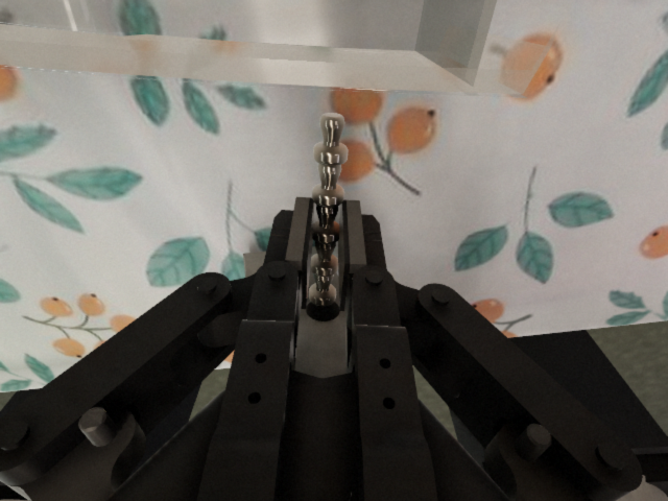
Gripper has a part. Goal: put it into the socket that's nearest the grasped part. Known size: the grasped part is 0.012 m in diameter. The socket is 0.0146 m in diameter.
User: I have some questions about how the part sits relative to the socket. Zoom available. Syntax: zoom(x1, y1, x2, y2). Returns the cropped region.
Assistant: zoom(230, 230, 360, 360)
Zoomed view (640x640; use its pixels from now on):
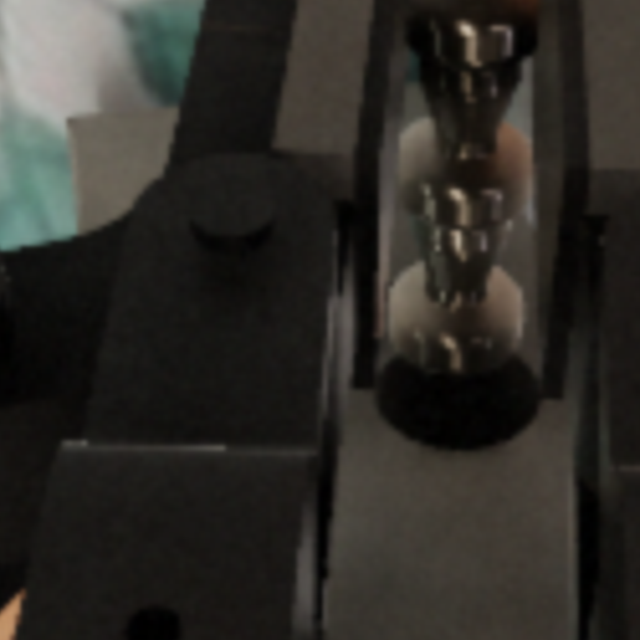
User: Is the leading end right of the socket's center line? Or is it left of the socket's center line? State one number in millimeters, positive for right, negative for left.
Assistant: -1
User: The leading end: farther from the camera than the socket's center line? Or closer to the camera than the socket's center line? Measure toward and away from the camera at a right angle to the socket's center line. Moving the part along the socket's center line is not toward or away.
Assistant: farther
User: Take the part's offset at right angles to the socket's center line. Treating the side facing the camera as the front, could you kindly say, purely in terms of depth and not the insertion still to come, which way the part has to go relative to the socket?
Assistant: Toward the front
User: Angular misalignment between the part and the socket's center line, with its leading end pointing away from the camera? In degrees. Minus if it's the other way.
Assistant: 0
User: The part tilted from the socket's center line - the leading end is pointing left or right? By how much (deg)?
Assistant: left, 1°
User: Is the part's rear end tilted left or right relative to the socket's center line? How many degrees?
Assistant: right, 1°
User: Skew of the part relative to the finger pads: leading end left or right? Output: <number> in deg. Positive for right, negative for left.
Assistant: 0
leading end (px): [454, 339]
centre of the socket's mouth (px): [458, 392]
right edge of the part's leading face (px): [520, 342]
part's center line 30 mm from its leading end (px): [470, 55]
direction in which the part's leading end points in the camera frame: [-0.06, 0.83, 0.55]
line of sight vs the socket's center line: 48°
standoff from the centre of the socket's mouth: 1 mm
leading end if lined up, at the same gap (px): [458, 379]
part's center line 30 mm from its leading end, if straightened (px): [465, 53]
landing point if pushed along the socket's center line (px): [453, 352]
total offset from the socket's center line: 5 mm
